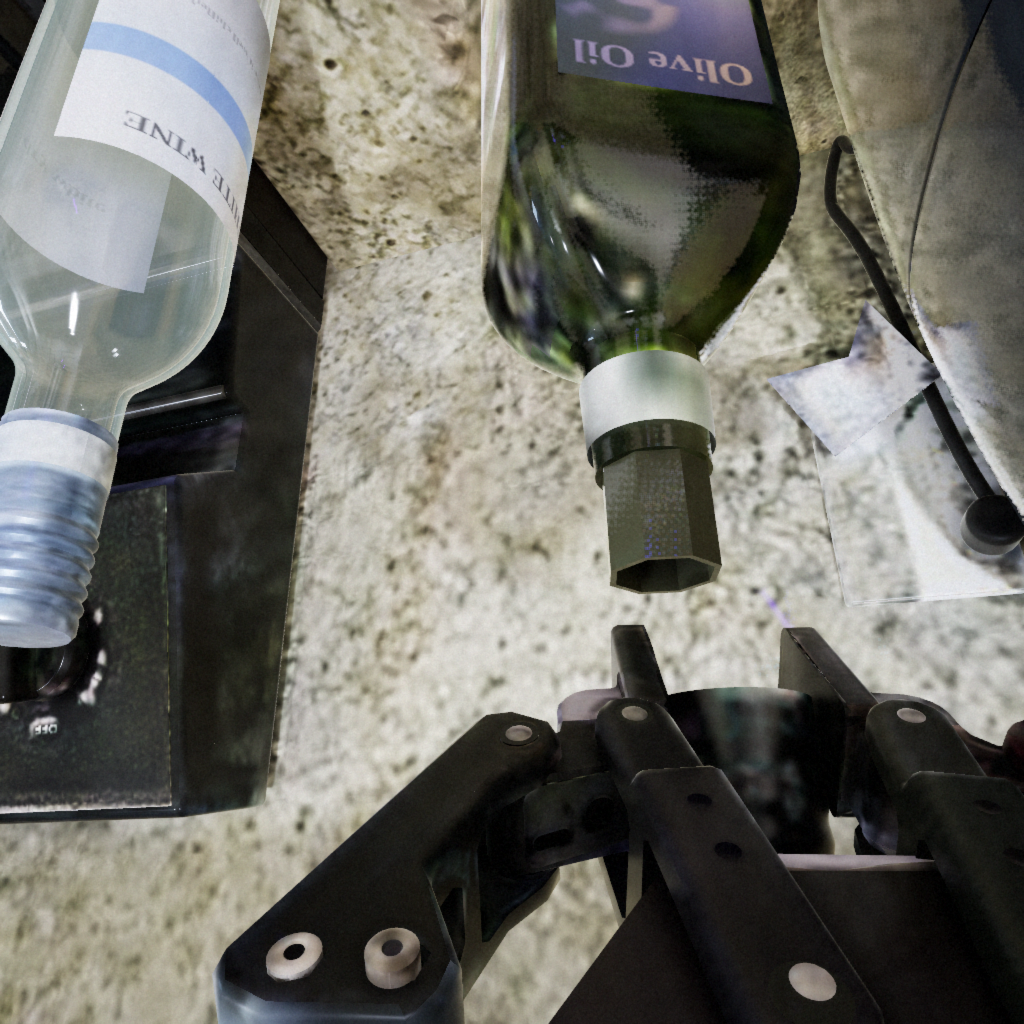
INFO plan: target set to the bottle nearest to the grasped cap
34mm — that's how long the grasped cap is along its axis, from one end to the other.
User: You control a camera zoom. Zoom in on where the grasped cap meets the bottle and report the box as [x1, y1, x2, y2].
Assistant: [460, 480, 890, 910]
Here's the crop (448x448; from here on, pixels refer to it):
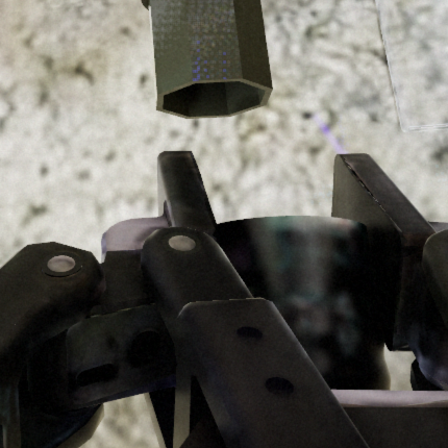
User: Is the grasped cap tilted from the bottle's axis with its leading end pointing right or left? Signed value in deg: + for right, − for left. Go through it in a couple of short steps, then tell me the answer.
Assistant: Leading end at (280, 233)
10 mm back along its center line: (286, 288)
If it were straight, that would be at (287, 288)
The difference has a component of 1.3 px left
At about 5.65 px/mm, that's 1.3 / 5.65 = 0.2 mm
Its back end leans asin(0.2 / 10) = 1° that way, so its leading end points right
Answer: +1
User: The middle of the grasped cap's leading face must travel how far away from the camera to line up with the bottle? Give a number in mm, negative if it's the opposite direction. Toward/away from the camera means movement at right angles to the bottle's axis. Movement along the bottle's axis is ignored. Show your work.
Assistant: Leading end at (280, 233), bottle at (212, 100)
Gap along the axis ≈ 29.8 mm
Pushed straight on, it lands at (260, 84)
Its miss has a component of 10.4 px towards the camera
Scale that way ≈ 1.63 px/mm
Offset = 10.4 / 1.63 = 6.4 mm
Answer: +6.4
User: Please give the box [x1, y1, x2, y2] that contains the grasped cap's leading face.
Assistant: [197, 215, 366, 247]
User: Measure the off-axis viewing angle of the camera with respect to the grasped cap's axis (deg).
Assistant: 79
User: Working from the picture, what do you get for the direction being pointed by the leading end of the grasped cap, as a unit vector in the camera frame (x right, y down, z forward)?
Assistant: [0.01, -0.91, 0.42]
